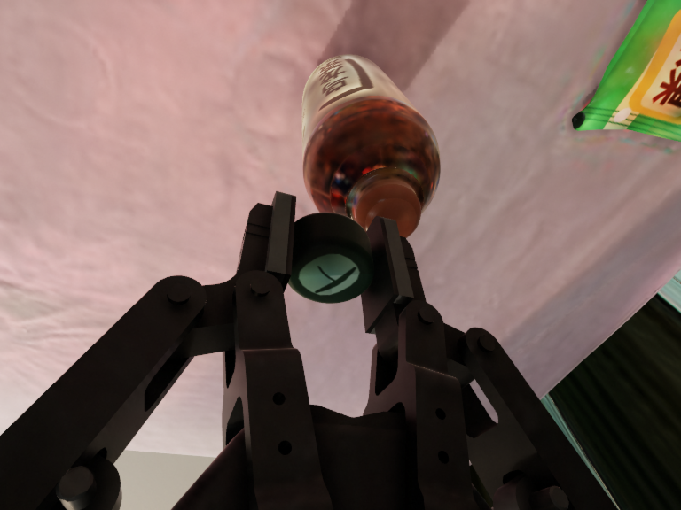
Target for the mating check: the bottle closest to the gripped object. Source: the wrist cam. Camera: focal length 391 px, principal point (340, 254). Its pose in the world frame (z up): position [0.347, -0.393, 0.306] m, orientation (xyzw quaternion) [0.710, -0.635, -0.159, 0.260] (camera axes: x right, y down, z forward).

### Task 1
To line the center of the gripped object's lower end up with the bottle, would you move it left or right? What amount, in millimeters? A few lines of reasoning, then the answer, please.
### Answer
Leading end at (326, 243), bottle at (391, 222)
Gap along the axis ≈ 12.3 mm
Pushed straight on, it lands at (324, 226)
Its miss has a component of 65.8 px left
Scale that way ≈ 2.61 px/mm
Offset = 65.8 / 2.61 = 25.2 mm
=> Right, 25.2 mm
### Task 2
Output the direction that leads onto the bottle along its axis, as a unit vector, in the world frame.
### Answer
[0.00, 0.00, -1.00]
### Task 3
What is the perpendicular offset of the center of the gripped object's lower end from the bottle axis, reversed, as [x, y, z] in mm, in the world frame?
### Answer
[3.8, -25.7, 0.0]
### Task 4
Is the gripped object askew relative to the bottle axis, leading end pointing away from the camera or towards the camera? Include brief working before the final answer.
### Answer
Leading end at (326, 243)
10 mm back along its center line: (328, 263)
If it were straight, that would be at (329, 260)
The difference has a component of 2.9 px away from the camera
At about 2.42 px/mm, that's 2.9 / 2.42 = 1.2 mm
Its tail end leans asin(1.2 / 10) = 7° that way, so its leading end points towards the camera
=> Towards
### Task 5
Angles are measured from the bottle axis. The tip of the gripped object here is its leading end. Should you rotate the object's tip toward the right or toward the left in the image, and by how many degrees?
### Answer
Toward the left, 4°
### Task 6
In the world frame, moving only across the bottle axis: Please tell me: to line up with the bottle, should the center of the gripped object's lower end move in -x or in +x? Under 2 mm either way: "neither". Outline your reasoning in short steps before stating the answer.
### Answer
Move right ≈ 25.2 mm, along [0.39, -0.92, 0.00]
Move away from the camera ≈ 6.6 mm, along [-0.92, -0.39, 0.00]
x: 25.2 × 0.39 + 6.6 × -0.92 = 3.8 mm
=> +x
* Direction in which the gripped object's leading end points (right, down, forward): [-0.06, -0.68, 0.73]
